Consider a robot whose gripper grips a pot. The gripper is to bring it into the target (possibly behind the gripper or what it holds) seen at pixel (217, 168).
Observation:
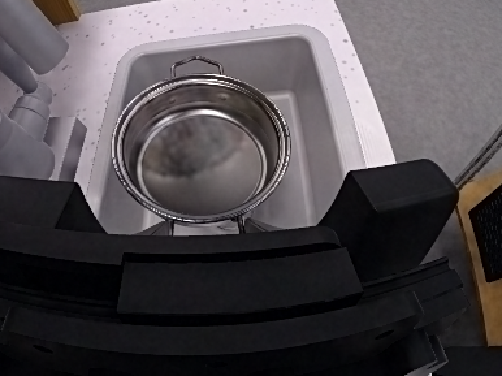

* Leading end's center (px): [201, 164]
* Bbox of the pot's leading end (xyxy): [135, 113, 267, 225]
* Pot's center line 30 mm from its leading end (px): [200, 137]
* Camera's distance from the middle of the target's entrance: 21.6 cm
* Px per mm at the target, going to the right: 1.6
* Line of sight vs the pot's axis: 30°
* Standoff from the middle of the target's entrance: 0.85 cm
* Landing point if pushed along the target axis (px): [204, 169]
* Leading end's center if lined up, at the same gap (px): [215, 162]
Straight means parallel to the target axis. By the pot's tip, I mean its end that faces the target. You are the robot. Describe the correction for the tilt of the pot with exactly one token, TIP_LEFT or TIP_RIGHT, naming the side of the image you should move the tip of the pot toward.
TIP_RIGHT
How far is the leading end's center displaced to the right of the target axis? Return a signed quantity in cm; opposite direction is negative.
-0.84
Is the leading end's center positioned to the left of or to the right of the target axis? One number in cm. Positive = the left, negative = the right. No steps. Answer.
+0.84
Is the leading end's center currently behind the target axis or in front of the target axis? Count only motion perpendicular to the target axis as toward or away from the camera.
Behind
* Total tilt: 11°
